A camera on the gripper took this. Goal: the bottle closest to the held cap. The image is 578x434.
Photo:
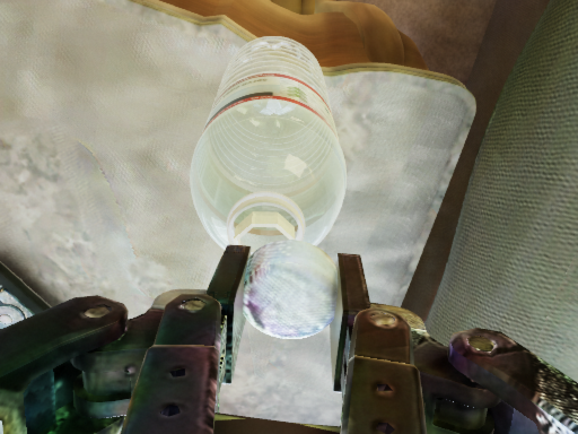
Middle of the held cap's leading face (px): [290, 279]
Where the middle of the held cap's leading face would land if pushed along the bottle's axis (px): [290, 224]

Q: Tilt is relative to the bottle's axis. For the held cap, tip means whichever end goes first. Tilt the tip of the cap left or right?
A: Left

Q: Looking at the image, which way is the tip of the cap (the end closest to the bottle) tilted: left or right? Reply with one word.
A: right
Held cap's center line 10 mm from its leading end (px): [288, 303]
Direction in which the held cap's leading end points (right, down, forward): [0.06, -0.52, 0.85]
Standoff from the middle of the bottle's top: 29.4 mm
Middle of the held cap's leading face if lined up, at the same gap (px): [261, 306]
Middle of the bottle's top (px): [264, 249]

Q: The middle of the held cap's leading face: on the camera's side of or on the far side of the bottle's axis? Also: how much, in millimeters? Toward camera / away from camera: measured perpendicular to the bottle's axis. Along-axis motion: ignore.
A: 9.9 mm to the camera's side
